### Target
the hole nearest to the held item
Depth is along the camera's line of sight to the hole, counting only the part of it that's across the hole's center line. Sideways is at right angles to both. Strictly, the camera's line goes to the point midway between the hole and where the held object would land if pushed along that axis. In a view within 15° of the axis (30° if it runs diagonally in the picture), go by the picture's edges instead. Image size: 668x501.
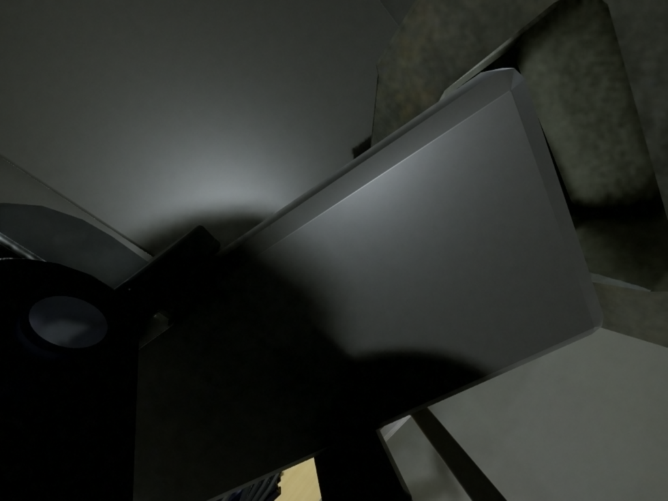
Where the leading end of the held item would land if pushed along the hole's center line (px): (533, 189)
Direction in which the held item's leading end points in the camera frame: [0.84, -0.52, -0.16]

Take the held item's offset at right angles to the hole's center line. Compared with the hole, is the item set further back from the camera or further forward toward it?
Further back

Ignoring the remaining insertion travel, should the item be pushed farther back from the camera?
No.

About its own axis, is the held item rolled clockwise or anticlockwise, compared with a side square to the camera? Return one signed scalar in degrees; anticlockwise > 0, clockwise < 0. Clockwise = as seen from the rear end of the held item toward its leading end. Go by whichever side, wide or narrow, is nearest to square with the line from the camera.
-27
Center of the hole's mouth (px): (539, 183)
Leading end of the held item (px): (516, 204)
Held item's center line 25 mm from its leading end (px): (430, 252)
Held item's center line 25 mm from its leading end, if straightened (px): (451, 263)

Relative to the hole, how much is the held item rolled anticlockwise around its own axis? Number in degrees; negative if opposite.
-1

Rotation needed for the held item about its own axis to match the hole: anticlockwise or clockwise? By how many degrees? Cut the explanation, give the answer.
1° anticlockwise

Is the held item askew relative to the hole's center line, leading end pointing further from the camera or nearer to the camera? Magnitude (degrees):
14° nearer

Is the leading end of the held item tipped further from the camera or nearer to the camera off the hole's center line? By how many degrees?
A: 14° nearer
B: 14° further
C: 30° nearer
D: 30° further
A
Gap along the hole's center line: 7 mm
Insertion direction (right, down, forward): [0.77, -0.62, 0.15]
